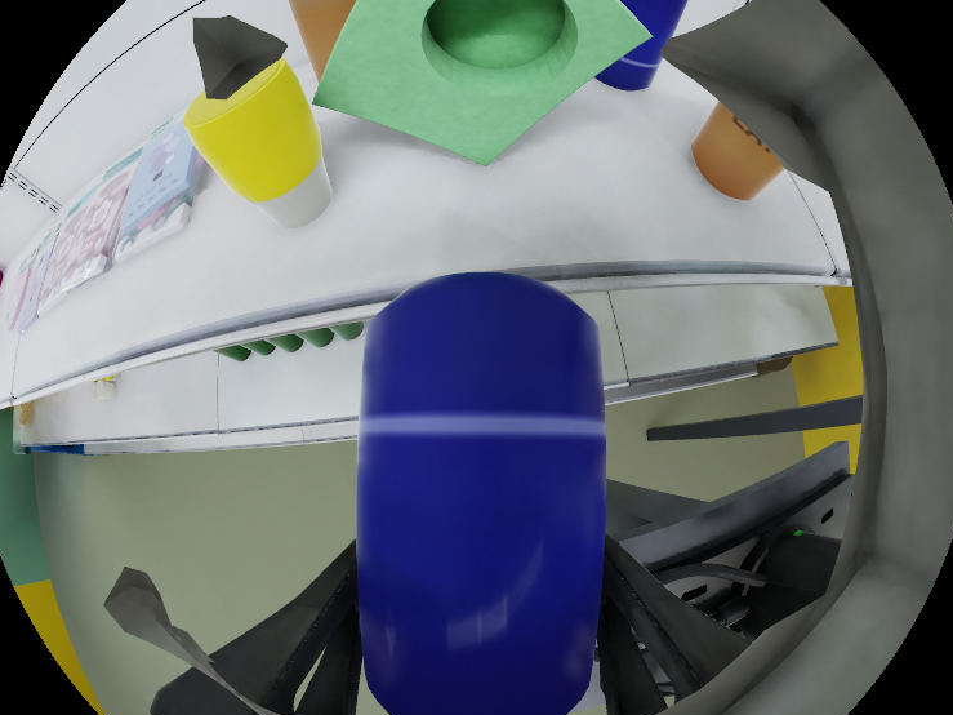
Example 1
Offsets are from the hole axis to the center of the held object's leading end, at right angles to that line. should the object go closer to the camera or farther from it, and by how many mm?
closer to the camera, 24.7 mm
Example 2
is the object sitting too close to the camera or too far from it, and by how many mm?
too far from the camera, 24.7 mm
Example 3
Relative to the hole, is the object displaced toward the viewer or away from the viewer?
Away from the viewer
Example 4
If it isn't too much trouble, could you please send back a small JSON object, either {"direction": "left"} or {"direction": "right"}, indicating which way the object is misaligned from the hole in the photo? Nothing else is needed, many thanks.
{"direction": "left"}
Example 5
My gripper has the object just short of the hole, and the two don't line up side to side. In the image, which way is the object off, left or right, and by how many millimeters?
Left, 12.0 mm
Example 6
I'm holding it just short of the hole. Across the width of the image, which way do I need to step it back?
To the right.
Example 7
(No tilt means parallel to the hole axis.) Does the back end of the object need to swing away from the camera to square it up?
Yes
